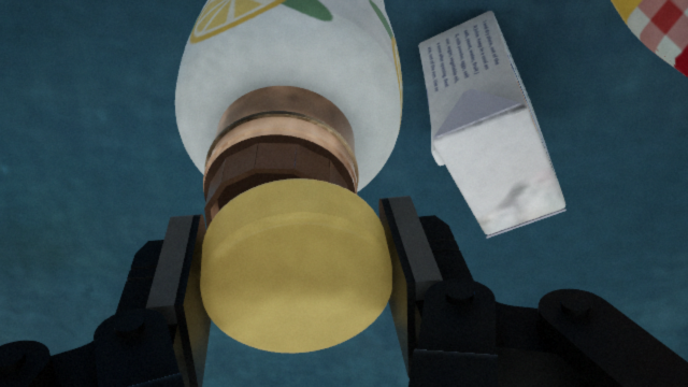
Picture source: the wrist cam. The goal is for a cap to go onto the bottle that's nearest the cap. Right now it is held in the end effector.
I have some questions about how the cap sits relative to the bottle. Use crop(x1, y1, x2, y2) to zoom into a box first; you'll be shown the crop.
crop(120, 77, 430, 387)
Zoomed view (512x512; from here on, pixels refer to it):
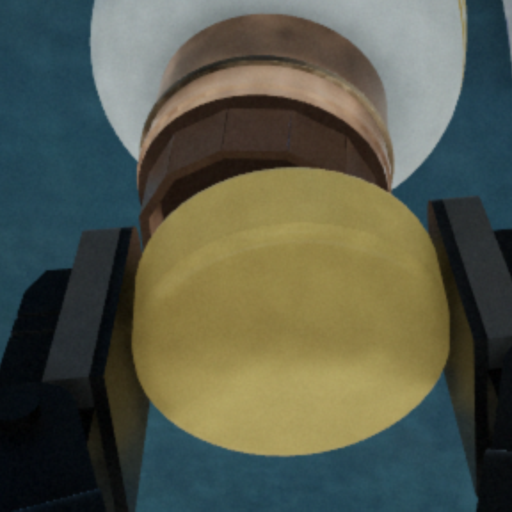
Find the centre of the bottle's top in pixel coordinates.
(258, 243)
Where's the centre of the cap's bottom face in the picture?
(288, 282)
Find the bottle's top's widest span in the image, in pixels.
239 px
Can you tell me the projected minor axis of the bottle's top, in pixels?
175 px
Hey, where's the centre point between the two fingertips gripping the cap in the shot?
(290, 292)
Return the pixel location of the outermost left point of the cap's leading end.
(135, 280)
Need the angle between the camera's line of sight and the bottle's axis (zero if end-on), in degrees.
42°
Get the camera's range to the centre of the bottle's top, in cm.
17.9 cm
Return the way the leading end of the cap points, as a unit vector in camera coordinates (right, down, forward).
[-0.11, -0.61, 0.78]
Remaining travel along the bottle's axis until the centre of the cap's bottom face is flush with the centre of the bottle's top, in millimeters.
13.0 mm
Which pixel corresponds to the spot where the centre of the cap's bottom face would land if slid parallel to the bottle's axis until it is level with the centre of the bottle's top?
(293, 219)
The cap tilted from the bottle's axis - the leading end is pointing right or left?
left
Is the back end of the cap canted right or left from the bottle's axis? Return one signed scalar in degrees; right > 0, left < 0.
+6
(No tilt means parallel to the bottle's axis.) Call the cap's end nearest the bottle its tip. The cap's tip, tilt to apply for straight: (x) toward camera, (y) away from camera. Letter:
x
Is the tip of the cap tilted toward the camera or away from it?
away
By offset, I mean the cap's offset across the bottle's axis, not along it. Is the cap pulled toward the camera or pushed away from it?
pulled
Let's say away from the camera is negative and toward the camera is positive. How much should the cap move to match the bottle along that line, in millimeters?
-5.1 mm
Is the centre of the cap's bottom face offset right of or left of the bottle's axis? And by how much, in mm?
right, 4.7 mm
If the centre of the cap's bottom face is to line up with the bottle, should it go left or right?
left
